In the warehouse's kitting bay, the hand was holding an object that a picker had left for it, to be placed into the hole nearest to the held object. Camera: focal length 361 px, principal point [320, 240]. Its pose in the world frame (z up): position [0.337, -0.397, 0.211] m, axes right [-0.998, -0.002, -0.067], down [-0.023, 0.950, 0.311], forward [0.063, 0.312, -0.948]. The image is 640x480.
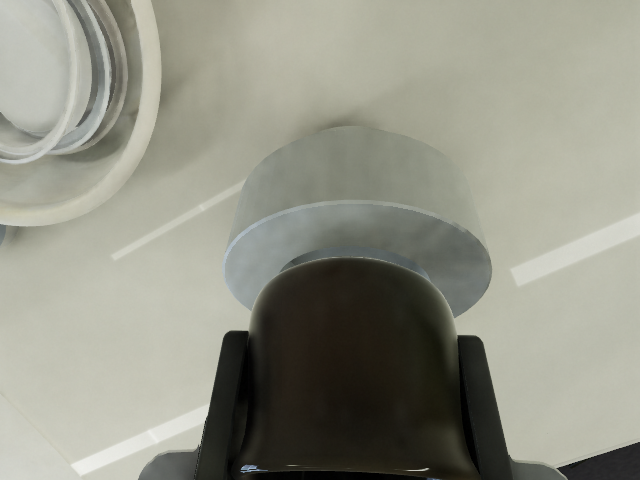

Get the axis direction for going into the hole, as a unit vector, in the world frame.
[0.00, -0.57, -0.82]

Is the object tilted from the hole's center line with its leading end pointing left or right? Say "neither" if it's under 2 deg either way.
neither

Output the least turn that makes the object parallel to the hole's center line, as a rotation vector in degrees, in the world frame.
[-1, 1, 0]

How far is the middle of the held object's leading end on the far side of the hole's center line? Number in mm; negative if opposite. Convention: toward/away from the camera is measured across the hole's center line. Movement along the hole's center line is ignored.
-22.8

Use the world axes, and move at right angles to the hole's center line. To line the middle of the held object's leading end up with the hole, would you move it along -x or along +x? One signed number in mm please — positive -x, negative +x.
1.7

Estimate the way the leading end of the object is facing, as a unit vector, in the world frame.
[0.01, -0.56, -0.83]

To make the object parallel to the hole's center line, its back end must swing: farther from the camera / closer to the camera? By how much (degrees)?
Farther, 1 deg

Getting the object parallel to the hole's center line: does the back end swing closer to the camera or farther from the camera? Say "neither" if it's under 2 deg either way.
neither

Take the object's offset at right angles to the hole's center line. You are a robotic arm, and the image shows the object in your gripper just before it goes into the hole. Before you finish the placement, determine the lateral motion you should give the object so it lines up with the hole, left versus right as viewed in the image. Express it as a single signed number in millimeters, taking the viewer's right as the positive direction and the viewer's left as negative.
+1.0 mm

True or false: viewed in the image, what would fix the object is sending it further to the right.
True

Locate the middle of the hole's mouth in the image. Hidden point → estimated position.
[352, 290]

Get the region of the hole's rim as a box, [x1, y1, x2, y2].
[276, 246, 431, 322]

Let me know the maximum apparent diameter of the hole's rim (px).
154 px

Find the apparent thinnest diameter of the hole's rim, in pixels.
76 px

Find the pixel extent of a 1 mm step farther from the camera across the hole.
1.3

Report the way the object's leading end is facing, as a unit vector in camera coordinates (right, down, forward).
[0.04, -0.79, 0.62]

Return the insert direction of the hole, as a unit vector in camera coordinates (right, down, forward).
[0.06, -0.80, 0.60]

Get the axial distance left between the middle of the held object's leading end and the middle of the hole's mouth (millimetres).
13.9 mm

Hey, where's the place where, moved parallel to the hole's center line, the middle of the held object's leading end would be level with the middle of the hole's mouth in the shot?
[349, 255]

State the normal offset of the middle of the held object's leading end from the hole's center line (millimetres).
22.9 mm
